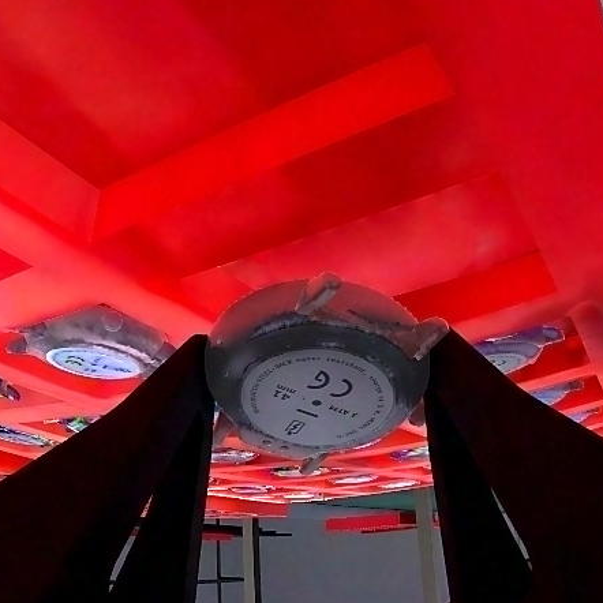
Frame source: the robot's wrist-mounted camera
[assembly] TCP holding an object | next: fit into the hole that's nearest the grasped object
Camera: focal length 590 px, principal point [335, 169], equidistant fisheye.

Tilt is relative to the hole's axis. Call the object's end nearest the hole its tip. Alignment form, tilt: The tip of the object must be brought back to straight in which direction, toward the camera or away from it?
The tip must be brought back 26° toward the camera.

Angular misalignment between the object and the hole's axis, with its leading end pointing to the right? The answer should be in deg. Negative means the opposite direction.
1

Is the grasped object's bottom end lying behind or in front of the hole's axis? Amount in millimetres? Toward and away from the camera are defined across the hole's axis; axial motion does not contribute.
in front, 1.2 mm

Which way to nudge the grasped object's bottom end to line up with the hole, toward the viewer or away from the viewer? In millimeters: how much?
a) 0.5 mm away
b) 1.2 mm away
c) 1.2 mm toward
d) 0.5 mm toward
b
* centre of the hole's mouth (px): [376, 291]
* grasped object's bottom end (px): [317, 358]
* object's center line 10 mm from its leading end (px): [317, 397]
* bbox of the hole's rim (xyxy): [158, 168, 561, 358]
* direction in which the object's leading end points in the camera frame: [-0.02, -0.46, 0.89]
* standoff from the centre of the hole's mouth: 14.0 mm
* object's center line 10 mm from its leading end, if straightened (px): [319, 408]
